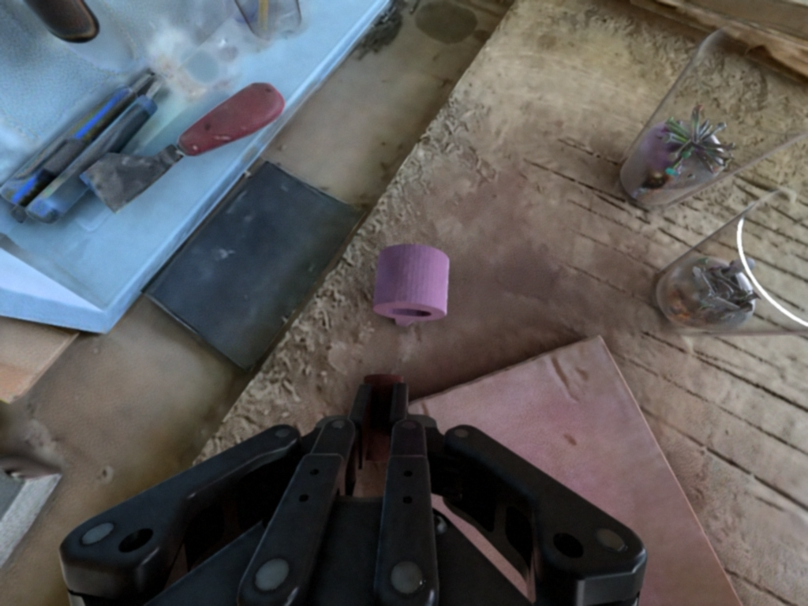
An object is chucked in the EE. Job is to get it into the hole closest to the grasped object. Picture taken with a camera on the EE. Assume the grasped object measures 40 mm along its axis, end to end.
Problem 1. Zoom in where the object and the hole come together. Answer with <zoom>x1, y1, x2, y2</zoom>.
<zoom>280, 280, 520, 520</zoom>
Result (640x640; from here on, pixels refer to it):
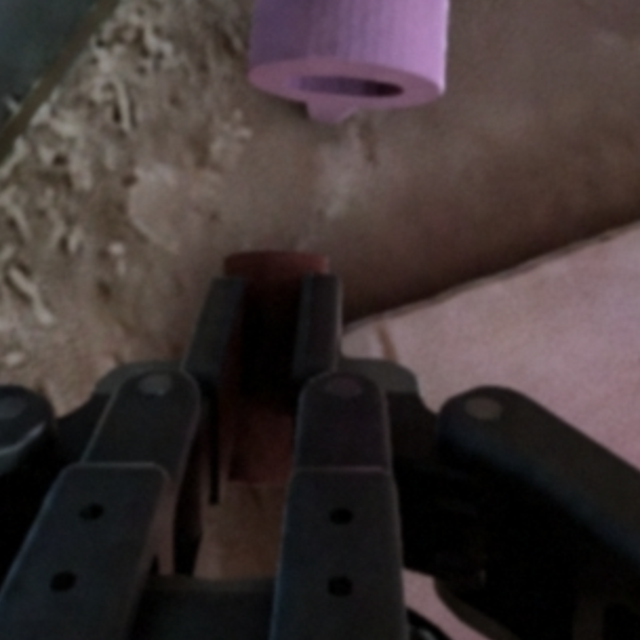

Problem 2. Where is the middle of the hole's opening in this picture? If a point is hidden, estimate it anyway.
(344, 86)

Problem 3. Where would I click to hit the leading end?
(275, 252)

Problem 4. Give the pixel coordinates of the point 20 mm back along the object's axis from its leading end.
(273, 362)

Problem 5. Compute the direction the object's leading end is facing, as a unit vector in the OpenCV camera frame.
[0.00, -0.95, 0.32]

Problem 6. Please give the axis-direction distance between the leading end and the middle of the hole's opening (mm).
32.7

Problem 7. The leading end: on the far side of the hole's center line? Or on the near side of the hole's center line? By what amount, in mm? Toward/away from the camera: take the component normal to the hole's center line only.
6.5 mm to the far side

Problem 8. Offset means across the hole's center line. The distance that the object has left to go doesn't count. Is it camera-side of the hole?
No.

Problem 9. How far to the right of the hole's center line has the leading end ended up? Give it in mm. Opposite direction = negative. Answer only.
-10.3

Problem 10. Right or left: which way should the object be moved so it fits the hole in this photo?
right

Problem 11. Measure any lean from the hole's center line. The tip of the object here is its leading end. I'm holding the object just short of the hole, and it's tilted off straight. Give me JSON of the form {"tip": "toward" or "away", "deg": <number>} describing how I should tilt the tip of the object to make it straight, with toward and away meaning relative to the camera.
{"tip": "toward", "deg": 3}

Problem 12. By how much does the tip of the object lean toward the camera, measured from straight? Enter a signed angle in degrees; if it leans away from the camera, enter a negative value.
-3°
